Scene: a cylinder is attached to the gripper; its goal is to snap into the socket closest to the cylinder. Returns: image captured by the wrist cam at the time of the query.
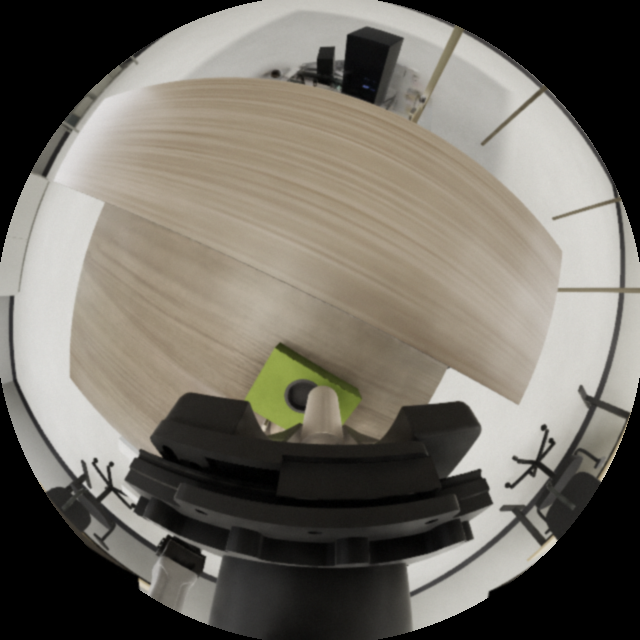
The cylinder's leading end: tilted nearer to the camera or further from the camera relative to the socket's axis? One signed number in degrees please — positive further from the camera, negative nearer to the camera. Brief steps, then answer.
If it were straight, the cylinder would be seen about 25° from end-on
It's seen about 22° from end-on
Its rear end leans 25 - 22 = 3° nearer to the camera, so its leading end points further from the camera
Answer: 3

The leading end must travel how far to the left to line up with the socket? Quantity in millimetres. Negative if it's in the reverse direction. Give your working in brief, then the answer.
Leading end at (322, 399), socket at (303, 396)
Gap along the axis ≈ 15.8 mm
Pushed straight in, it lands at (322, 393)
Its miss has a component of 18.9 px to the right
Scale that way ≈ 0.96 px/mm
Offset = 18.9 / 0.96 = 19.7 mm
Answer: 19.7

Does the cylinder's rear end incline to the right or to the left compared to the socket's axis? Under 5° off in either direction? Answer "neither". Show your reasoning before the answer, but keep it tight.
Leading end at (322, 399)
50 mm back along its center line: (322, 423)
If it were straight, that would be at (323, 425)
The difference has a component of 1.3 px to the left
At about 1.3 px/mm, that's 1.3 / 1.3 = 1.0 mm
Its rear end leans asin(1.0 / 50) = 1° that way, so its leading end points to the right
Answer: neither

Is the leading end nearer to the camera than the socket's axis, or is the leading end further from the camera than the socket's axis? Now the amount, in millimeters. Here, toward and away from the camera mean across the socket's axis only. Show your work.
Leading end at (322, 399), socket at (303, 396)
Gap along the axis ≈ 15.8 mm
Pushed straight in, it lands at (322, 393)
Its miss has a component of 5.5 px nearer to the camera
Scale that way ≈ 0.86 px/mm
Offset = 5.5 / 0.86 = 6.4 mm
Answer: Nearer, 6.4 mm

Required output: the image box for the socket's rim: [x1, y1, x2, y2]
[287, 382, 319, 410]

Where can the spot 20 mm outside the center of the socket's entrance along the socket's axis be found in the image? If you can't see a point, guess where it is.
(301, 405)
